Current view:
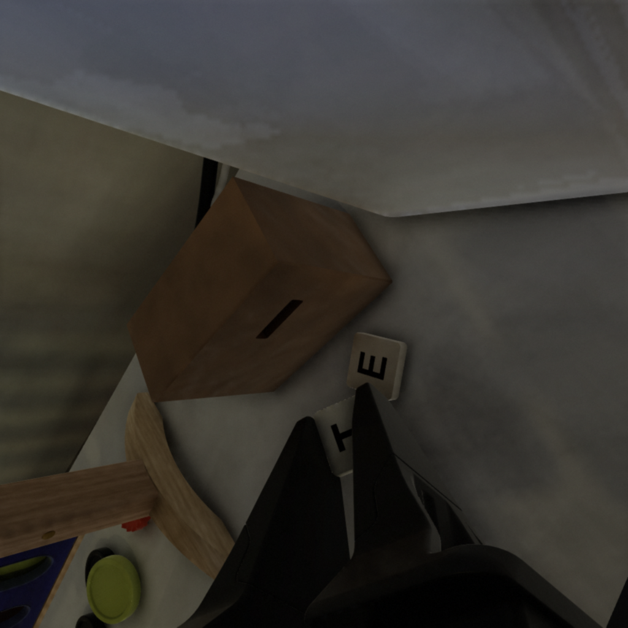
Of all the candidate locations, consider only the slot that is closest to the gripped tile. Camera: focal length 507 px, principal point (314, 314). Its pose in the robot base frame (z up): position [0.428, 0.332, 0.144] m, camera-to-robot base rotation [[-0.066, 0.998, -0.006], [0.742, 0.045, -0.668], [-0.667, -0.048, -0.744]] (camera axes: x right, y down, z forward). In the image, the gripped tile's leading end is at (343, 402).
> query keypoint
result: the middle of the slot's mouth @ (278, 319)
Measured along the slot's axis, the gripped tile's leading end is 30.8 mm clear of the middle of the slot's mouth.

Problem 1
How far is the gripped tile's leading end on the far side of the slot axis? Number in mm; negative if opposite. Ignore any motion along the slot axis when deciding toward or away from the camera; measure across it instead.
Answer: 6.1
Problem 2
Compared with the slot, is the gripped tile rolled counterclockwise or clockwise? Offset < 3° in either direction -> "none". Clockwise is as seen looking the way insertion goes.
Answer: Clockwise
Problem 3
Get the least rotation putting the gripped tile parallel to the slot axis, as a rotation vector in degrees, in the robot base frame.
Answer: [-3, 4, 5]
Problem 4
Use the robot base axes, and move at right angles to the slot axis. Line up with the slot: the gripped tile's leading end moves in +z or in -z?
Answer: +z
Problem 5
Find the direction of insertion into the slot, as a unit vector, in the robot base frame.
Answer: [-0.77, -0.64, 0.00]
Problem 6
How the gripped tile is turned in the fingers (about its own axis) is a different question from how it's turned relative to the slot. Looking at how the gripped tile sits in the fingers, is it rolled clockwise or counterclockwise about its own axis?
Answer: Clockwise
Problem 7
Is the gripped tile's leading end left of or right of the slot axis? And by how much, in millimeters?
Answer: Right, 6.1 mm
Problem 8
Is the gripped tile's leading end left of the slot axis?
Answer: No
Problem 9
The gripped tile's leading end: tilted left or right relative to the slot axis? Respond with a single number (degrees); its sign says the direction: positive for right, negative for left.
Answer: 7
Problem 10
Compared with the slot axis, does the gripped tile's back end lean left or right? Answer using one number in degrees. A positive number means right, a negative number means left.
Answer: -7
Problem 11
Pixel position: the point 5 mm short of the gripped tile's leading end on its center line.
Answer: (348, 417)
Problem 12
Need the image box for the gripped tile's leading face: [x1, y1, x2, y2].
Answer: [311, 387, 374, 416]
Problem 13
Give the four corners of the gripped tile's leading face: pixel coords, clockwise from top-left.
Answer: (311, 413), (371, 387), (374, 391), (316, 416)
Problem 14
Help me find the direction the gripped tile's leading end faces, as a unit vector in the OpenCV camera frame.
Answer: [-0.31, -0.84, 0.45]
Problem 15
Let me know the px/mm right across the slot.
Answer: 3.2
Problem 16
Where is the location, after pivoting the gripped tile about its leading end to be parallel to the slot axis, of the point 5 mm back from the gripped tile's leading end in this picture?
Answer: (350, 417)
